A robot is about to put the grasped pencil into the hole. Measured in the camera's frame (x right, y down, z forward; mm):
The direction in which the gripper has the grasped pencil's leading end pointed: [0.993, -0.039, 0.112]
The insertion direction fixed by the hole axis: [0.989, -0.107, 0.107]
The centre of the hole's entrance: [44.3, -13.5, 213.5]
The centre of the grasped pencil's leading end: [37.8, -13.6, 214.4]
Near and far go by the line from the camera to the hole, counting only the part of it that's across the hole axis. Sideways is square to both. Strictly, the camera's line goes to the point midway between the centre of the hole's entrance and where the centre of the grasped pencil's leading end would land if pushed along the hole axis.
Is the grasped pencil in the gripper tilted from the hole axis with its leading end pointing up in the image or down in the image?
Down

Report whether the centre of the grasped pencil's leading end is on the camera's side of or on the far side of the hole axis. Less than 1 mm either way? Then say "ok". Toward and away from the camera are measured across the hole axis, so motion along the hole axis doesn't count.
Far side

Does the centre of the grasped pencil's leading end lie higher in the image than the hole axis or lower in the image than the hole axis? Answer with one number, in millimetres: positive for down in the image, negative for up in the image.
-0.7
